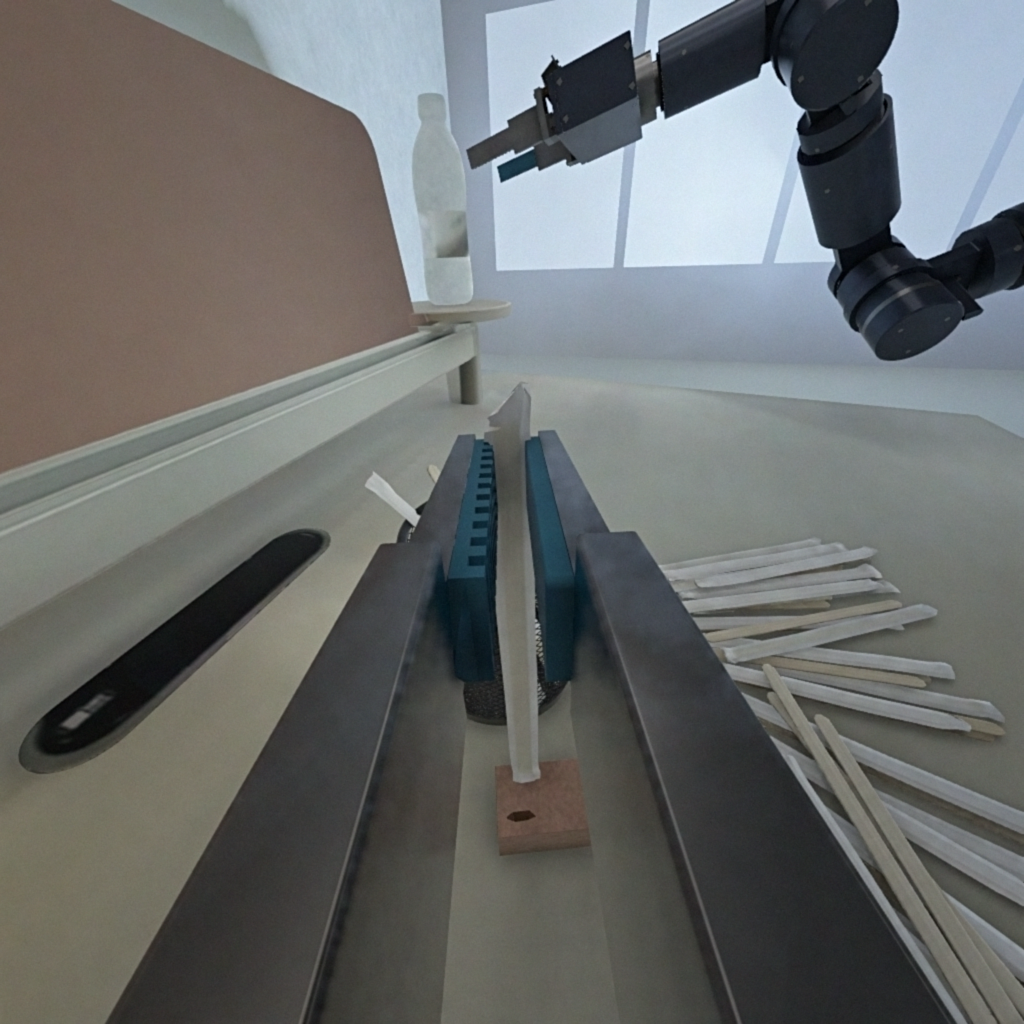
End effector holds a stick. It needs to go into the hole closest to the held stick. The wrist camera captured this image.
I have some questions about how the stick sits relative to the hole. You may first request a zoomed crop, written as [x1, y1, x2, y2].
[490, 710, 630, 850]
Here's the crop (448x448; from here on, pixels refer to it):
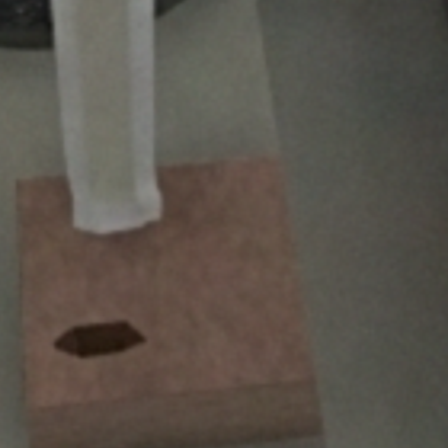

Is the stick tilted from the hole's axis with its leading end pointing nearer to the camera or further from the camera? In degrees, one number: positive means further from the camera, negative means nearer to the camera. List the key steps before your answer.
If it were straight, the stick would be seen about 25° from end-on
It's seen about 24° from end-on
Its top leans 25 - 24 = 1° nearer to the camera, so its leading end points further from the camera
=> 1

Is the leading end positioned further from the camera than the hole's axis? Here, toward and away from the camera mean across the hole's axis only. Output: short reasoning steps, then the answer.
Leading end at [116, 221], hole at [99, 339]
Gap along the axis ≈ 17.4 mm
Pushed straight in, it lands at [118, 289]
Its miss has a component of 49.2 px further from the camera
Scale that way ≈ 9.14 px/mm
Offset = 49.2 / 9.14 = 5.4 mm
=> Yes

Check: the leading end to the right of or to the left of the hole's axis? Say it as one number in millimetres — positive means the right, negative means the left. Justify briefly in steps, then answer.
Leading end at [116, 221], hole at [99, 339]
Gap along the axis ≈ 17.4 mm
Pushed straight in, it lands at [118, 289]
Its miss has a component of 19.8 px to the right
Scale that way ≈ 7.94 px/mm
Offset = 19.8 / 7.94 = 2.5 mm
=> 2.5

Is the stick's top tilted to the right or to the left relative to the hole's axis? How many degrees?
1 deg left

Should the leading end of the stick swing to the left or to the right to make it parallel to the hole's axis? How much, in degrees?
1 deg left
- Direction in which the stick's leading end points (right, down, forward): [0.04, 0.84, 0.54]
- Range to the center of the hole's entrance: 20.1 cm
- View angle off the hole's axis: 21 deg
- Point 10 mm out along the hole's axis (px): [98, 301]
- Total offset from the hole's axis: 5.9 mm
